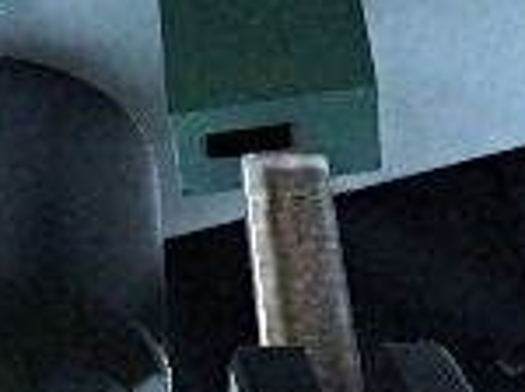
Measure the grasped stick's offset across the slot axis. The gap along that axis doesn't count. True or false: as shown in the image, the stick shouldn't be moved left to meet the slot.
False
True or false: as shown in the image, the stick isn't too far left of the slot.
True
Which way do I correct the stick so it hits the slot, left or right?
left
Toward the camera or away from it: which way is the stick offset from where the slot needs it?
Toward
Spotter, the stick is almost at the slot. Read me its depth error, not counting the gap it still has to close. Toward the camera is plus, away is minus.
+4.2 mm
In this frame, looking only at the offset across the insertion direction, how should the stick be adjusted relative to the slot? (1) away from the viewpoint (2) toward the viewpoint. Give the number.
1
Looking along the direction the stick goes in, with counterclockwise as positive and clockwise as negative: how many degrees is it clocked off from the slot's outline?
-11°
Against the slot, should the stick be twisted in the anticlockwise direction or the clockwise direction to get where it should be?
anticlockwise
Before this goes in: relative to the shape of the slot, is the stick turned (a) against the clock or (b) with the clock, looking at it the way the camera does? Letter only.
b
